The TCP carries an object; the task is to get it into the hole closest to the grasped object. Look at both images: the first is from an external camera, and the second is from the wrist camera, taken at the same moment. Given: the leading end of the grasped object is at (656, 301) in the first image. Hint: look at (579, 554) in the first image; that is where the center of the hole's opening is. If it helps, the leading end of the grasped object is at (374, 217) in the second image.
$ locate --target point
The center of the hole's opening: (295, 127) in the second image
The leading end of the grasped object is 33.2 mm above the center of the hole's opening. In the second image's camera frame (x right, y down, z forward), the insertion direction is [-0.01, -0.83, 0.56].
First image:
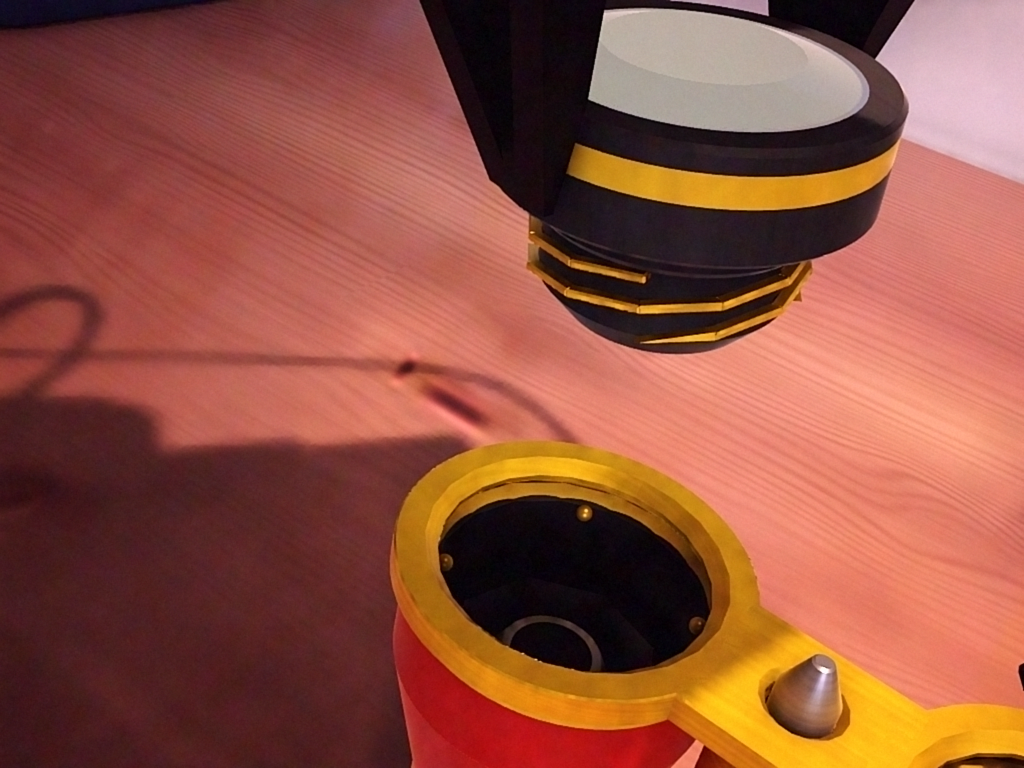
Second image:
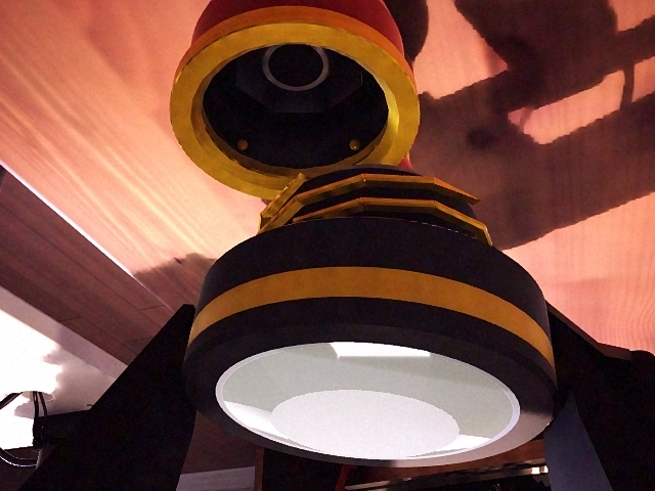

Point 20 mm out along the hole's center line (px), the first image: (610, 445)
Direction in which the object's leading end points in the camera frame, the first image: [-0.08, 0.81, 0.58]
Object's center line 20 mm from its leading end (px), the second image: (369, 318)
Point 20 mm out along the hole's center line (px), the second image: (293, 199)
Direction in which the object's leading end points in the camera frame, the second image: [0.09, -0.81, 0.58]
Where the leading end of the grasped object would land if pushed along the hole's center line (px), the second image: (366, 85)
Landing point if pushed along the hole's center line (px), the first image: (604, 480)
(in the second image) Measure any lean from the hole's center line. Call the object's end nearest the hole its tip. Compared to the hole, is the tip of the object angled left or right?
Right.
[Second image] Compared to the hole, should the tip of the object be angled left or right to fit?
Left.
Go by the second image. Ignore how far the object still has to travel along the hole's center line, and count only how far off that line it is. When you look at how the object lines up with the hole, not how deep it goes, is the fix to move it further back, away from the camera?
Yes
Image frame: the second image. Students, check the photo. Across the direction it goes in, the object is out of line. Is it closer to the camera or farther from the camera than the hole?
Closer
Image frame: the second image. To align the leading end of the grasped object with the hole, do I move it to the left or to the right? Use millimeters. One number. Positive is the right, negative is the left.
-15.0
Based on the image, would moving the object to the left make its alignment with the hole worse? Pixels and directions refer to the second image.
No
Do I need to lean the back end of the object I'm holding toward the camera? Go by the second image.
No.
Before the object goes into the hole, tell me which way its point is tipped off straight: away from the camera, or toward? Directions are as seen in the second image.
Away
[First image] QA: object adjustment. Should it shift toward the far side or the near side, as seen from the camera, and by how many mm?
Near side, 18.9 mm
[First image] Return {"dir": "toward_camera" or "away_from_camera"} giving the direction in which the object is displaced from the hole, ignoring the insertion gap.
{"dir": "away_from_camera"}
